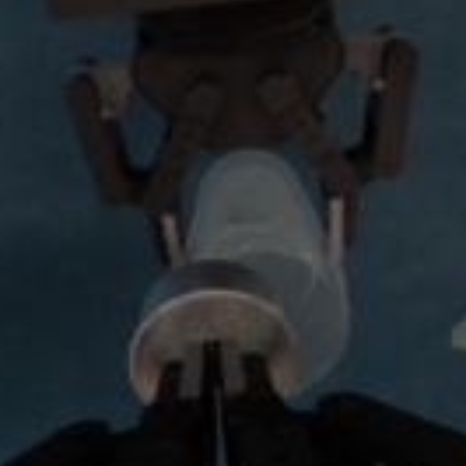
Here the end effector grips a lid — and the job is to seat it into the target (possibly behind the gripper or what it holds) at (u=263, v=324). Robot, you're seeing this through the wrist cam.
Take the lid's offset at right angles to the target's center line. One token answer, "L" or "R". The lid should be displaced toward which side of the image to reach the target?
R
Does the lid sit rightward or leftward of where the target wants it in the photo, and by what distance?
Leftward, 17.6 mm
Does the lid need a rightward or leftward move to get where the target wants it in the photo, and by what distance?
Rightward, 17.6 mm
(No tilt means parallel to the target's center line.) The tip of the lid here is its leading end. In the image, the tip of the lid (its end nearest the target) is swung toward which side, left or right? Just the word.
left
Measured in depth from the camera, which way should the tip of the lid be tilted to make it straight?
Away from the camera
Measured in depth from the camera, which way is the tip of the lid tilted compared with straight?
Toward the camera
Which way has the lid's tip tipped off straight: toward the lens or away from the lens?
Toward the lens, by 8.5°.
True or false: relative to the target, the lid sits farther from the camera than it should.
False
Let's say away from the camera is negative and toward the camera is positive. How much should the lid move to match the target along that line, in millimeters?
-7.1 mm
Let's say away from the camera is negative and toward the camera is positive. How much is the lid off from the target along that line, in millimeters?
+7.1 mm
